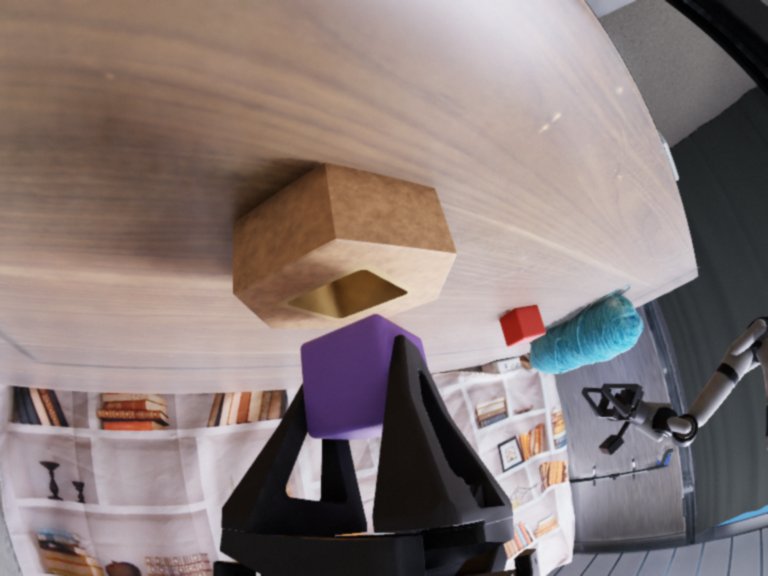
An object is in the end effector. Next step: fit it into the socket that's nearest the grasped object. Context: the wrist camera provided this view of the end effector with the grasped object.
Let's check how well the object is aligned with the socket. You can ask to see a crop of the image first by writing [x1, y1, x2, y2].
[230, 210, 470, 450]
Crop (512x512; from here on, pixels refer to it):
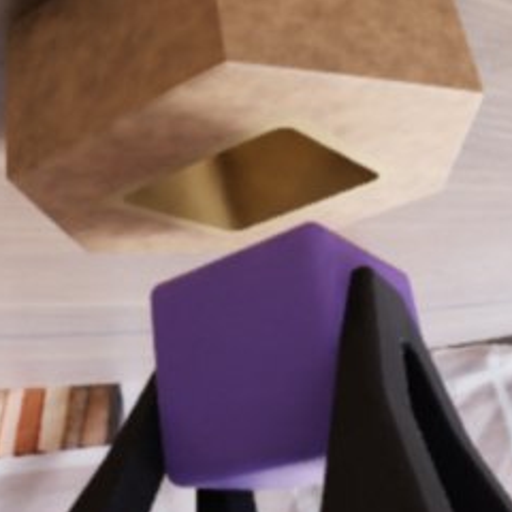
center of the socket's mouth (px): (255, 188)
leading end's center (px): (282, 278)
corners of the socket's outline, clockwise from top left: (115, 199), (285, 124), (384, 176), (234, 233)
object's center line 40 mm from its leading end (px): (313, 465)
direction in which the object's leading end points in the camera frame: [-0.17, -0.85, 0.50]
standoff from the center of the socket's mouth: 21.1 mm
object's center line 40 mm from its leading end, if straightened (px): (319, 465)
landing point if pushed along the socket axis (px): (265, 185)
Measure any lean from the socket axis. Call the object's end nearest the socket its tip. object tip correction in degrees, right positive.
-1.8
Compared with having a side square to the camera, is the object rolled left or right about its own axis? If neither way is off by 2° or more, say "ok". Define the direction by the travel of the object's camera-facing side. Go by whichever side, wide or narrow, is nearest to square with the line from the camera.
left
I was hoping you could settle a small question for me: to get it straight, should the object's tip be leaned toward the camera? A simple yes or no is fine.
Yes
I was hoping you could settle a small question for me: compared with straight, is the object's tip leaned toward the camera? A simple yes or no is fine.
No
